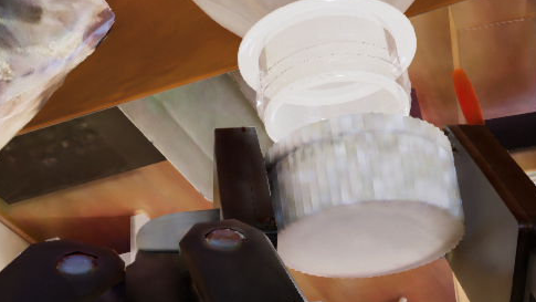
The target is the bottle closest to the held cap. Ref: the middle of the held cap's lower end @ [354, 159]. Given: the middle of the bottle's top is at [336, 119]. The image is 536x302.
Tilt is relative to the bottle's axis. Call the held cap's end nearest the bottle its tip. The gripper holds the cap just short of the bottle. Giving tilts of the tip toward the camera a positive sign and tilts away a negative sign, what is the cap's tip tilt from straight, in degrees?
+2.0°
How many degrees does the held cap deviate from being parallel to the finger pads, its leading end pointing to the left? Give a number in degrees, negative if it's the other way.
1.2
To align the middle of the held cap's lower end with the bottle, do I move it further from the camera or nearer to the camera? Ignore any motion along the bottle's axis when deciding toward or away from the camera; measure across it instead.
Further
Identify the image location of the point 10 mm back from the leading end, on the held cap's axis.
[363, 215]
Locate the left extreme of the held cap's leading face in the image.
[261, 172]
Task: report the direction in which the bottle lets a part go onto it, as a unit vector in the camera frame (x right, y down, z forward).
[-0.02, -0.80, 0.59]
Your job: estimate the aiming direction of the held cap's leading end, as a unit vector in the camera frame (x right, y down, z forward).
[-0.03, -0.82, 0.57]
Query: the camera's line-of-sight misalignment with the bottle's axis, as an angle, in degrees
57.6
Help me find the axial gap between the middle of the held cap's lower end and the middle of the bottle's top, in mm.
11.4
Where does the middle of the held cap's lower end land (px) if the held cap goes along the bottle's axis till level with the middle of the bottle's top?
[345, 101]
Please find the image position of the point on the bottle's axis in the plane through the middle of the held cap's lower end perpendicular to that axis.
[345, 176]
